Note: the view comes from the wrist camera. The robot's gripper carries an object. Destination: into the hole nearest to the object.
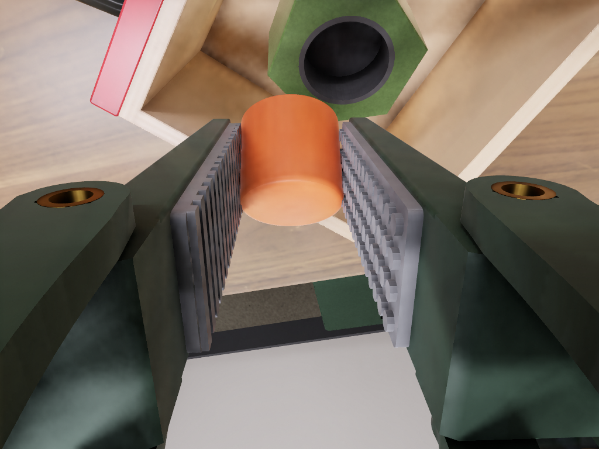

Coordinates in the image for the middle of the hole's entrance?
[346, 63]
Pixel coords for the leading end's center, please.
[289, 126]
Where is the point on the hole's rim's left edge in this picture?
[304, 69]
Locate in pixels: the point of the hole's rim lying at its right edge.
[389, 58]
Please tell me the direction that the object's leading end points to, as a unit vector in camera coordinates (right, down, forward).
[-0.03, -0.91, 0.41]
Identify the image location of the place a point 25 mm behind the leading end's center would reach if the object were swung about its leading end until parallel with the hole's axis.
[291, 190]
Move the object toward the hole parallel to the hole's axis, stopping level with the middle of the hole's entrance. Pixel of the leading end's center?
[288, 65]
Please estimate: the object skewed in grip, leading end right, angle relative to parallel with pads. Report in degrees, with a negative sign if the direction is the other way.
0
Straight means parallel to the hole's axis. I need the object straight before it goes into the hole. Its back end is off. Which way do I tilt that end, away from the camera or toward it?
Toward the camera.
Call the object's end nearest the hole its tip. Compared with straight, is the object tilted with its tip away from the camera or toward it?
It's tilted with its tip toward the camera.
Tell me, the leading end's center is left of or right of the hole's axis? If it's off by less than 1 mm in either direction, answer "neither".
Left
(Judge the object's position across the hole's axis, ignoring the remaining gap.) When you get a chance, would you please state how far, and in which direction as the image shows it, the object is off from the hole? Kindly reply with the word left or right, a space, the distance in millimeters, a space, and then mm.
left 19.0 mm
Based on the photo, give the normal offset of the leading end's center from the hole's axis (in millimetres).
19.1 mm
